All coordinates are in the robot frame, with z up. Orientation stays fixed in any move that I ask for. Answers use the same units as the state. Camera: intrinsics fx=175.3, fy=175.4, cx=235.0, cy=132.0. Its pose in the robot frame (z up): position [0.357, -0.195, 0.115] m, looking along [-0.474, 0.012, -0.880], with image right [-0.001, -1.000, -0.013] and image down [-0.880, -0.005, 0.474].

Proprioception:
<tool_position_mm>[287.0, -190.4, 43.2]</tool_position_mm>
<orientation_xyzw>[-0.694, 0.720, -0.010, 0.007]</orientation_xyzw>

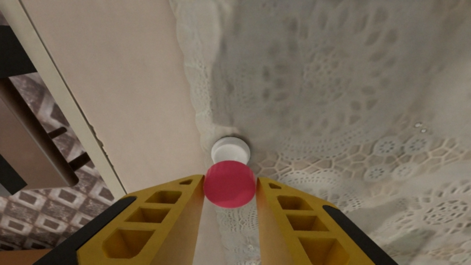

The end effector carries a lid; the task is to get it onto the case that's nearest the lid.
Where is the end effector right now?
[287.0, -190.4, 43.2]

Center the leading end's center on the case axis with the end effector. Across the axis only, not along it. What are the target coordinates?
[278.9, -189.1, 43.2]
